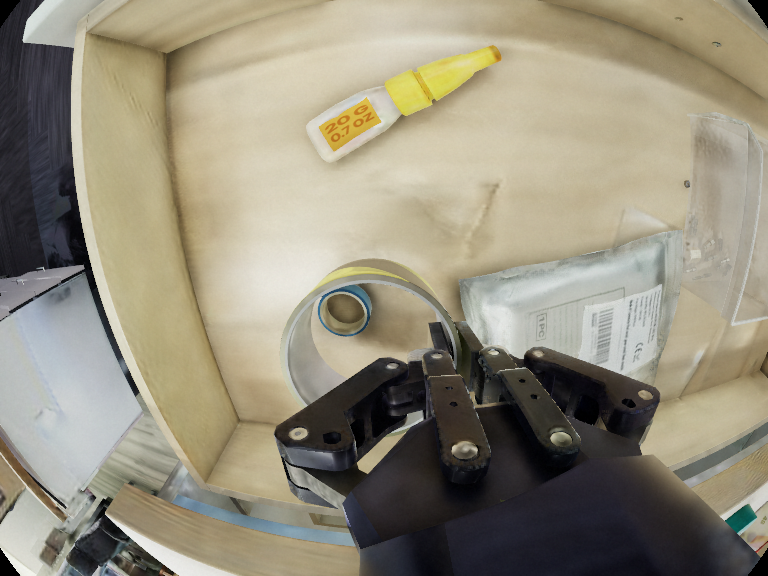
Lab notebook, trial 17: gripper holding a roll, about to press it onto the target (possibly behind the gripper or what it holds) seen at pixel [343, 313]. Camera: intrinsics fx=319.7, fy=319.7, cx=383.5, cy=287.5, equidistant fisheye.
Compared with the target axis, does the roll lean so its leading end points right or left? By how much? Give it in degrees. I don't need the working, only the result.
Left, 1°
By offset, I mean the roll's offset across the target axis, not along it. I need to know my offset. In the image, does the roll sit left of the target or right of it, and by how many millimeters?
Right of it, 21 mm
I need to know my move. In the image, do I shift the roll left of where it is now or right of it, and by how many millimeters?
Left of it, 21 mm
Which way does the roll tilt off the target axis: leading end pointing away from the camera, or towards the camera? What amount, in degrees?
Away, 11°
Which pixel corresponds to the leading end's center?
x=373, y=328
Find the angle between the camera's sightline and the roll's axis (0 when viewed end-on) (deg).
20°
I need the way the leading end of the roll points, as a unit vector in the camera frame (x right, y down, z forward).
[0.00, -0.21, 0.98]
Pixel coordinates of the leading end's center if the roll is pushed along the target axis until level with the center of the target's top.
x=375, y=320
